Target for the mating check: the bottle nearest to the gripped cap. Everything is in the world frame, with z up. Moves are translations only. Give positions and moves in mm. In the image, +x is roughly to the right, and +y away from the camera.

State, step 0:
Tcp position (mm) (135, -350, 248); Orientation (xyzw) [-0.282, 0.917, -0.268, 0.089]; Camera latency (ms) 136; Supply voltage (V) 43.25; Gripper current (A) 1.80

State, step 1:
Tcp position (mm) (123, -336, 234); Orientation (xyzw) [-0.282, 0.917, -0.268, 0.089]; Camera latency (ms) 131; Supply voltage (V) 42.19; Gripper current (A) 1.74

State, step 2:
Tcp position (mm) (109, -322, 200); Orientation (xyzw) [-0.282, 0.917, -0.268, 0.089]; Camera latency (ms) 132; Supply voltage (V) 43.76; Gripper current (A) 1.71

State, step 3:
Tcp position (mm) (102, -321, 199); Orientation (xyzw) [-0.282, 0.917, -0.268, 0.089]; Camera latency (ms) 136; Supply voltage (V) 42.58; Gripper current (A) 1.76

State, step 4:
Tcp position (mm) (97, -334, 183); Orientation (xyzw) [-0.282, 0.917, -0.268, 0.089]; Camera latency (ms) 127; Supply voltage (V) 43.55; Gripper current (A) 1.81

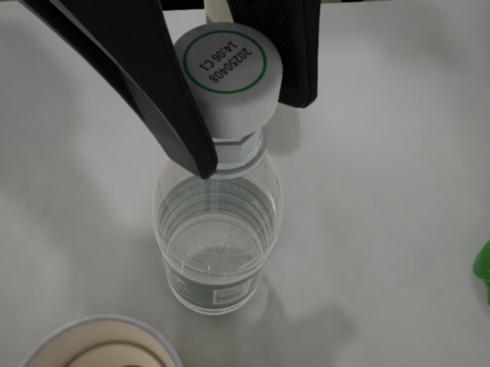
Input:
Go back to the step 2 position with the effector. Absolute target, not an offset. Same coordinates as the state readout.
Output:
(109, -322, 200)

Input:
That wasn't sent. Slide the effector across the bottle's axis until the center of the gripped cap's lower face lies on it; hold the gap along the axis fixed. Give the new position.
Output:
(98, -330, 183)
